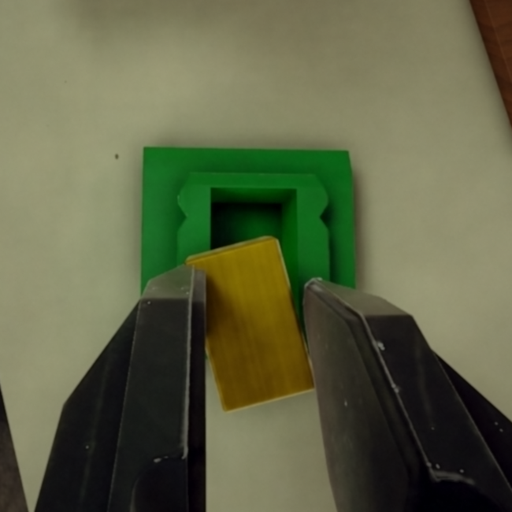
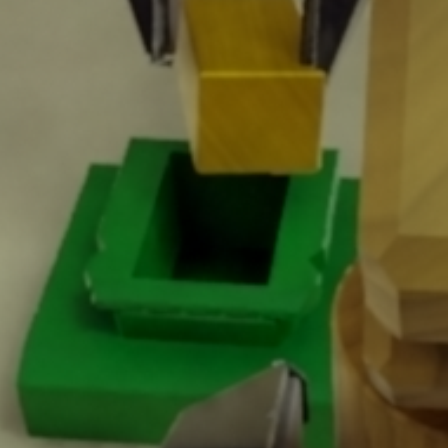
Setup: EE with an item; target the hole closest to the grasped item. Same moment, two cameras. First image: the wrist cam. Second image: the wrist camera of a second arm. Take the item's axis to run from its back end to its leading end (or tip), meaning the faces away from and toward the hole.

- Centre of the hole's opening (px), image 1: [254, 256]
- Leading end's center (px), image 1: [245, 314]
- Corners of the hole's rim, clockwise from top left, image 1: [209, 186], [297, 188], [299, 327], [209, 327]
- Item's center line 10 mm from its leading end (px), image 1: [248, 321]
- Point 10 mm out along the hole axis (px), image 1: [262, 250]
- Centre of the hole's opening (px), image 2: [216, 215]
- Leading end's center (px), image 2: [246, 128]
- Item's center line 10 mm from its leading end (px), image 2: [248, 59]
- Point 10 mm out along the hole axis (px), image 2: [211, 152]
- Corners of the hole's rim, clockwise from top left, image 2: [169, 150], [295, 158], [269, 287], [129, 278]
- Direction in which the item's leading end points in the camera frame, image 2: [-0.10, 0.78, 0.62]
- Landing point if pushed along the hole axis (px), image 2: [248, 165]
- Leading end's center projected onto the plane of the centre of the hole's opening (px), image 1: [241, 314]
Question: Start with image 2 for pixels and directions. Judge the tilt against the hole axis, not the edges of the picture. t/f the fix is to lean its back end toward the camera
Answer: true
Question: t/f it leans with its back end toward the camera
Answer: false
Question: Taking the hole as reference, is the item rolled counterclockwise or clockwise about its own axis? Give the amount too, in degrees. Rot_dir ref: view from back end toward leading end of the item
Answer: 15° counterclockwise
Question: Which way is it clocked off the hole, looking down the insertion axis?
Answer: Counterclockwise
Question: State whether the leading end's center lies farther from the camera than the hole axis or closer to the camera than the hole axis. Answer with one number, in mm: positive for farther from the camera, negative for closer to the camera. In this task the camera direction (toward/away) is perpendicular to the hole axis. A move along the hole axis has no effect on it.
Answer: 10.6
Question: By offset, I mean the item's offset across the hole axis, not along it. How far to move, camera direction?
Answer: 10.6 mm toward the camera.
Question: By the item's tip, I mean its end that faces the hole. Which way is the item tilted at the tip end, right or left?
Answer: Left
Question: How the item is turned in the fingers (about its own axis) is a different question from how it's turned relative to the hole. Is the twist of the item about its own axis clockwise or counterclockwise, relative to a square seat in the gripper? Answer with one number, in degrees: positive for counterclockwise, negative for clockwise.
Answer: 16
